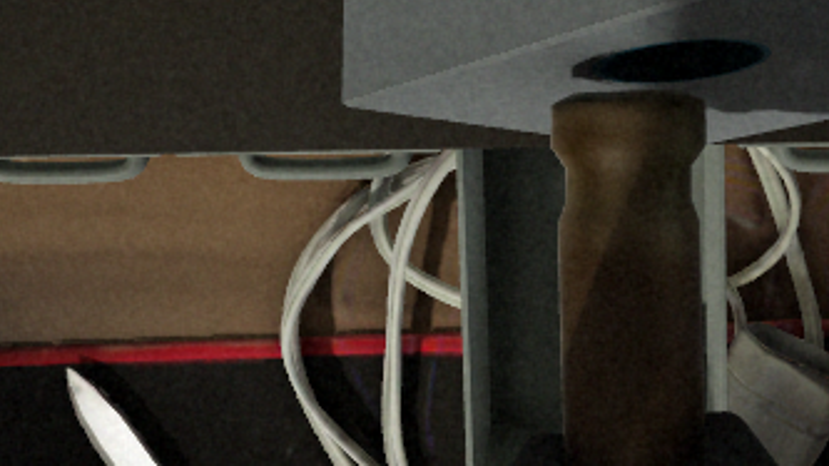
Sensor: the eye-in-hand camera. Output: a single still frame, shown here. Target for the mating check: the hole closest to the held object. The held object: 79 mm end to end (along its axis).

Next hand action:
Swing the held object's back end 11 deg closer to the camera, pivoting on its leading end. Move the held object 5 mm right and 2 mm farther from the camera. Then slide it straight in.
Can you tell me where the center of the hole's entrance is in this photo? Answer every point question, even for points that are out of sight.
(680, 62)
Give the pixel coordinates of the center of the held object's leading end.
(627, 90)
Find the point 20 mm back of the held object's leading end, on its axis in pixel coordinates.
(639, 310)
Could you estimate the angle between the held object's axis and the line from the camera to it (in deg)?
88
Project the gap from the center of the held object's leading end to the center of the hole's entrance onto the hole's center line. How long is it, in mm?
3 mm
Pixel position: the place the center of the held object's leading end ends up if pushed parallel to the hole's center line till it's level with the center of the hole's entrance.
(625, 60)
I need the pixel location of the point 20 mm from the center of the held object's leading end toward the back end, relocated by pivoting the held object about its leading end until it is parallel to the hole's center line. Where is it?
(643, 312)
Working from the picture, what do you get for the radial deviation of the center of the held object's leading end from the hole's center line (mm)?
6
